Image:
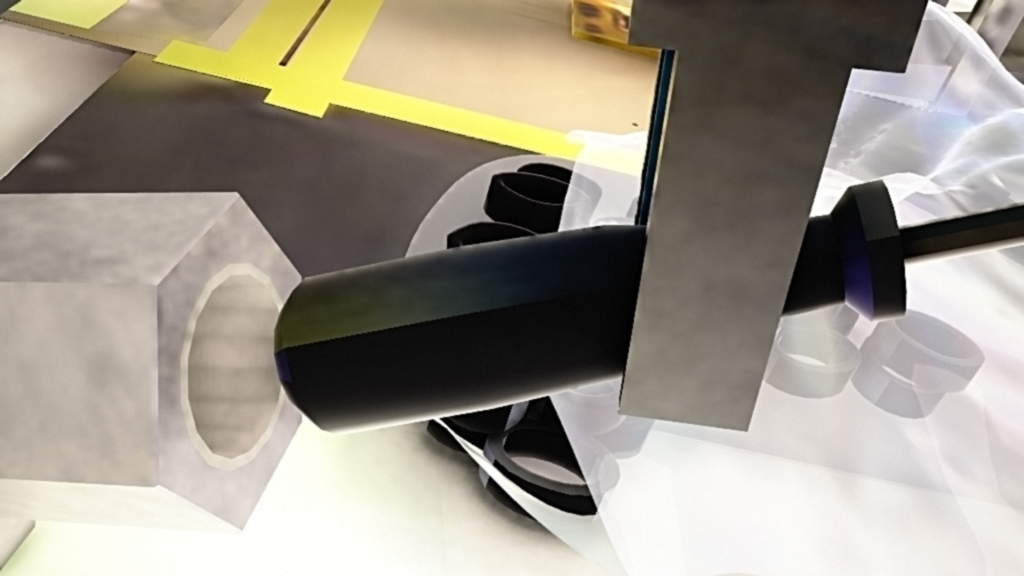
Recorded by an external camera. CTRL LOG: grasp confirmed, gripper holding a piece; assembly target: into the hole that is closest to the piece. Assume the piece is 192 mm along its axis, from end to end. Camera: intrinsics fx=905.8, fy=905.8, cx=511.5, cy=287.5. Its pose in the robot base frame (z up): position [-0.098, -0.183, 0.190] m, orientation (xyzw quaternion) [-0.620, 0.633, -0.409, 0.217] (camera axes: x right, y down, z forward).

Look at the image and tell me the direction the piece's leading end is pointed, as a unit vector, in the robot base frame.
[0.24, 0.81, -0.53]
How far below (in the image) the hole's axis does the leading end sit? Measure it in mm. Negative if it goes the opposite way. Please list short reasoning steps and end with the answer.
Leading end at (307, 357), hole at (241, 364)
Gap along the axis ≈ 13.9 mm
Pushed straight in, it lands at (228, 355)
Its miss has a component of 8.7 px toward the top of the picture
Scale that way ≈ 5.99 px/mm
Offset = 8.7 / 5.99 = 1.5 mm
So: -1.5
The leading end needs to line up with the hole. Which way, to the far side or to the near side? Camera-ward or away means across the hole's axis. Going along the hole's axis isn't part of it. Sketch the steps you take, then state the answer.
Leading end at (307, 357), hole at (241, 364)
Gap along the axis ≈ 13.9 mm
Pushed straight in, it lands at (228, 355)
Its miss has a component of 13.4 px to the near side
Scale that way ≈ 2.88 px/mm
Offset = 13.4 / 2.88 = 4.7 mm
So: far side
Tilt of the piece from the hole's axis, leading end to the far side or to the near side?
far side
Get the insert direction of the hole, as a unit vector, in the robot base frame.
[0.29, 0.90, -0.32]
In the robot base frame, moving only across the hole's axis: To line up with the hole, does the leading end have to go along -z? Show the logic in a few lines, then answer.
Move toward the bottom of the picture ≈ 1.5 mm, along [-0.67, -0.05, -0.74]
Move to the far side ≈ 4.6 mm, along [0.68, -0.43, -0.59]
z: 1.5 × -0.74 + 4.6 × -0.59 = -3.8 mm
So: yes
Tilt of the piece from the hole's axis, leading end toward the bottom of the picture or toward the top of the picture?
down
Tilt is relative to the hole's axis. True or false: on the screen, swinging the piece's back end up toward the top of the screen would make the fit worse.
True
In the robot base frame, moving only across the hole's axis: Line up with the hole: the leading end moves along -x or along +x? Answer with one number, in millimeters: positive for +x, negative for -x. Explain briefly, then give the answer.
Move toward the bottom of the picture ≈ 1.5 mm, along [-0.67, -0.05, -0.74]
Move to the far side ≈ 4.6 mm, along [0.68, -0.43, -0.59]
x: 1.5 × -0.67 + 4.6 × 0.68 = 2.1 mm
So: 2.1
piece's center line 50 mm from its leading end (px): (605, 300)
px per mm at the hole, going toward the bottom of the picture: 5.9
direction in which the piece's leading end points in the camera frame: [-0.94, 0.19, 0.29]
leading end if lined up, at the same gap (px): (318, 366)
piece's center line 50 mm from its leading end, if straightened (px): (616, 366)
